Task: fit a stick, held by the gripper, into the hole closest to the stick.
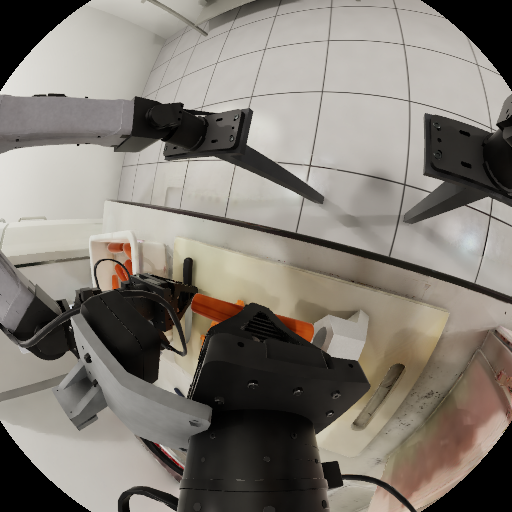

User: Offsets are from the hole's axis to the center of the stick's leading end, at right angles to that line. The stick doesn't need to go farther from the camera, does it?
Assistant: Yes, it does.
